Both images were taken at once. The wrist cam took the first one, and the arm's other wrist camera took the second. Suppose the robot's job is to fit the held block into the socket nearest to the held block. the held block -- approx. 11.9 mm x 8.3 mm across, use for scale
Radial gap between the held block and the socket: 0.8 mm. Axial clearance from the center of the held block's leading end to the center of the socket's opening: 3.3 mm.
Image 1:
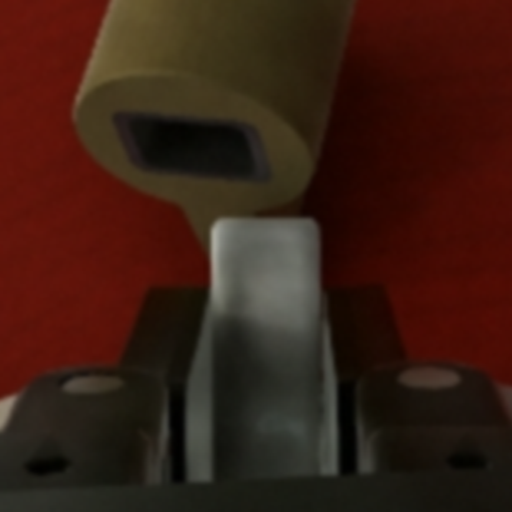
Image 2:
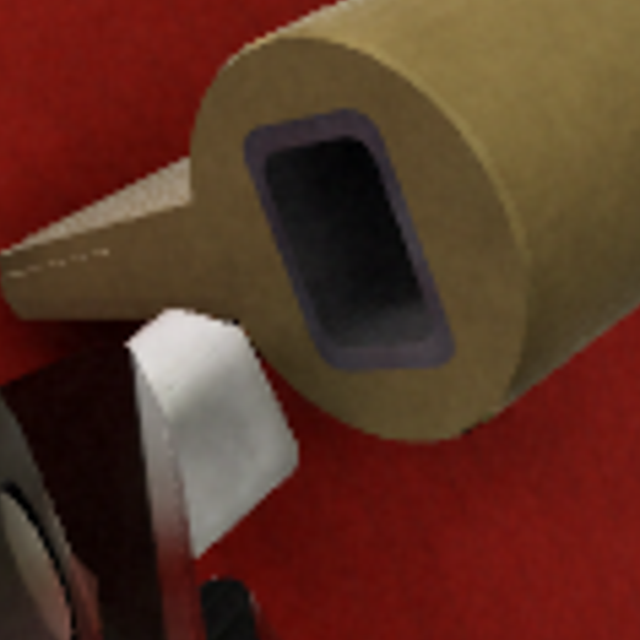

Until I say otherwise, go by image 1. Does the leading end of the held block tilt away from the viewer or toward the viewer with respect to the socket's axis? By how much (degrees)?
toward, 5°

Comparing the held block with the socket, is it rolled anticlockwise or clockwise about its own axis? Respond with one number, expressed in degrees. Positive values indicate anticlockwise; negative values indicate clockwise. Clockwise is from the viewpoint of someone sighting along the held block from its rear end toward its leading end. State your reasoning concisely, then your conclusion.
Across its leading end, its midline runs from (212,228) to (317,227)
Matched to the socket, that would run from (213,232) to (317,223)
So it's rolled about 11° clockwise
So: -11

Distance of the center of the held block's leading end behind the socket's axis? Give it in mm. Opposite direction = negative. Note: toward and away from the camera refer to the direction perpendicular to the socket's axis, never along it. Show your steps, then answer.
Image 1: leading end at (265,228), socket at (193,147)
Image 2: leading end at (241,380), socket at (346,245)
Let g be the gap along the axis, d the offset away from image 1's camera, and s the offset to the right in image 1
s ≈ 10.1 mm
In image 1 it looks 6.5 mm out along the axis: 0.86 g + 0.51 d - 0.02 s = 6.5
In image 2 it looks 4.0 mm across the axis (down is positive): -0.57 d + 0.82 s = 4.0
Solving: g = 3.3 mm, d = 7.5 mm
So: 7.5

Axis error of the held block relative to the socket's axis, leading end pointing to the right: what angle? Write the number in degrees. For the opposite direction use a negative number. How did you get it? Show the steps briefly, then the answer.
Leading end at (265,228)
20 mm back along its center line: (265,401)
If it were straight, that would be at (224,390)
The difference has a component of 43.6 px to the right
At about 9.37 px/mm, that's 43.6 / 9.37 = 4.7 mm
Its rear end leans asin(4.7 / 20) = 14° that way, so its leading end points to the left
So: -14
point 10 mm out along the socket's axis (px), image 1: (170,225)
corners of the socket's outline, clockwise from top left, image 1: (124,117), (243,127), (259,177), (145,166)
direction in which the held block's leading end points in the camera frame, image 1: [-0.03, -0.87, 0.49]
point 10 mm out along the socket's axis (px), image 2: (235,312)
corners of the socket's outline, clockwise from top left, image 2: (255,154), (365,132), (440,342), (328,349)
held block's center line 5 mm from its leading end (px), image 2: (188,426)
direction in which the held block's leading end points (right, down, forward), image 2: [0.72, -0.60, 0.36]
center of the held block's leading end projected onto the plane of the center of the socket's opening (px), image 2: (275,358)
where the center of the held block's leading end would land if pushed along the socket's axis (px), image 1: (271,203)
